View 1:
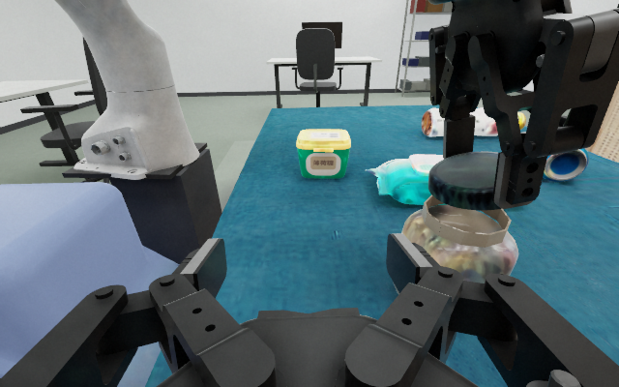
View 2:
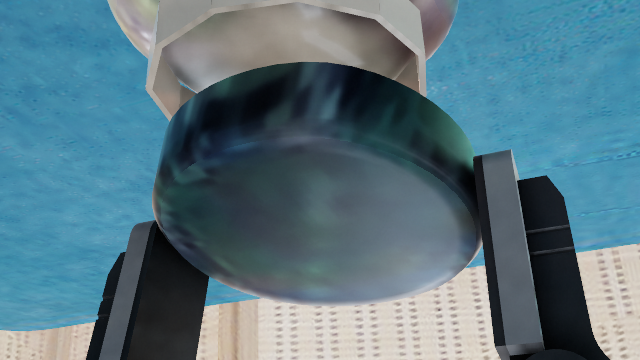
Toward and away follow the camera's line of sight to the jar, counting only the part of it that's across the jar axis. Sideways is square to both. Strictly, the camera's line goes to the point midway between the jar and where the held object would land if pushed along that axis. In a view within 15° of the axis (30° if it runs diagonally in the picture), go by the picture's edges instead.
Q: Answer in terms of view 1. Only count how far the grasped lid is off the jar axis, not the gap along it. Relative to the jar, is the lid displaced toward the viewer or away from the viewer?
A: Away from the viewer
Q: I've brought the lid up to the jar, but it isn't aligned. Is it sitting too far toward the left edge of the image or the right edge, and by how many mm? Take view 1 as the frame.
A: The right edge, 1 mm
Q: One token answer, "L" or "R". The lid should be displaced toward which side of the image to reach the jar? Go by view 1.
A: L
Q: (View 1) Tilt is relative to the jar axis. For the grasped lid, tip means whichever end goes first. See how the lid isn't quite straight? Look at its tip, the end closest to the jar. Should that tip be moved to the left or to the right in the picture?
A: Left
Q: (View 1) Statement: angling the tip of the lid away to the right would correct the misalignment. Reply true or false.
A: false
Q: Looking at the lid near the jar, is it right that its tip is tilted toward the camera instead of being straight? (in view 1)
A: No
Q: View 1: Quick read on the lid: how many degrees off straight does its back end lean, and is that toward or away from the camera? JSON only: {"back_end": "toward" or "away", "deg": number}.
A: {"back_end": "toward", "deg": 7}
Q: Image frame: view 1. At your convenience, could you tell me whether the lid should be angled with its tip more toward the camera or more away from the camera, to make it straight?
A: Toward
